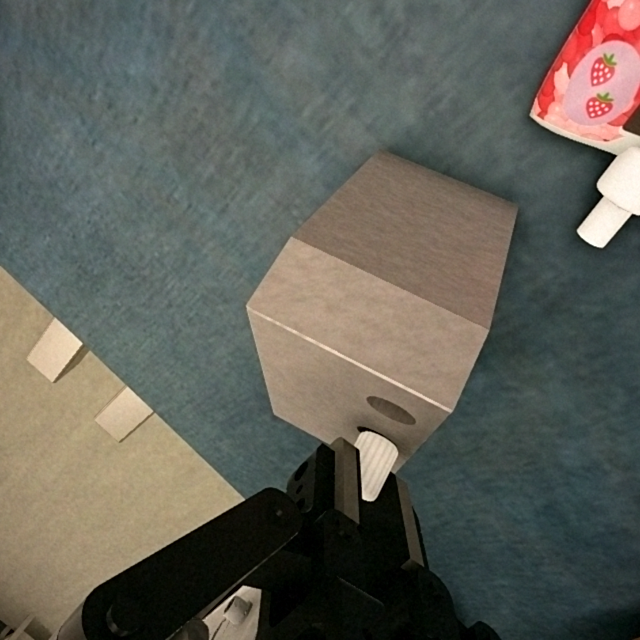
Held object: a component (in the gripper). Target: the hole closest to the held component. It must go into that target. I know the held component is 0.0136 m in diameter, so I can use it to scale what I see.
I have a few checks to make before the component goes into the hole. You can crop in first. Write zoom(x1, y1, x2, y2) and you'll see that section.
zoom(330, 410, 430, 510)
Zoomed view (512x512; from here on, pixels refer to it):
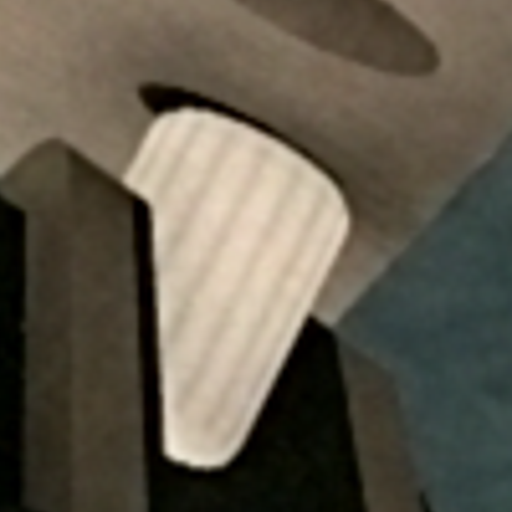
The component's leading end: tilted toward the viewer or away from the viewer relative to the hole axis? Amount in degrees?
2° away
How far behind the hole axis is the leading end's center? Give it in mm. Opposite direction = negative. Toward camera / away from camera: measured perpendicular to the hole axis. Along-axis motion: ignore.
-0.7
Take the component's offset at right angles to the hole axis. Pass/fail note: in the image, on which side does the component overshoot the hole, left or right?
Right
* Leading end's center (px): (259, 157)
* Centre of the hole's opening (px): (239, 142)
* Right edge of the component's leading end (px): (355, 210)
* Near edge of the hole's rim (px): (251, 117)
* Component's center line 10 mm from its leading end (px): (187, 297)
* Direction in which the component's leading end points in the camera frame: [0.49, -0.78, 0.39]
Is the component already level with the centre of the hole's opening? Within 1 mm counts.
Yes
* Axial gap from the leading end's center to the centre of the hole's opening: 0.4 mm
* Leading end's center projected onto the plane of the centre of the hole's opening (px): (262, 151)
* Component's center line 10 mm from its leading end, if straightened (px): (189, 299)
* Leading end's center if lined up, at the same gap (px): (236, 148)
